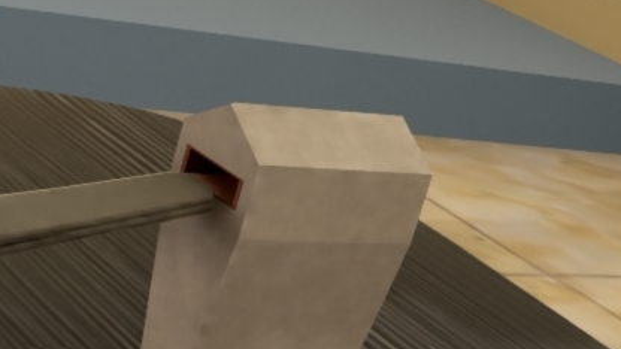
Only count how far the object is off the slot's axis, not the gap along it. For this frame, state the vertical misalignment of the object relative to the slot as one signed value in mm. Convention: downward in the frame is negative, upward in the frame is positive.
-1.6 mm
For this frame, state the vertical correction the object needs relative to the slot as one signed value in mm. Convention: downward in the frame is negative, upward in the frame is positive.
+1.6 mm
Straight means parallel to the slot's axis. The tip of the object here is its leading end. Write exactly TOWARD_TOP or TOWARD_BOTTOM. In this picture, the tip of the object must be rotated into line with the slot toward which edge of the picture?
TOWARD_BOTTOM
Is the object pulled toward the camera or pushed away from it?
pushed
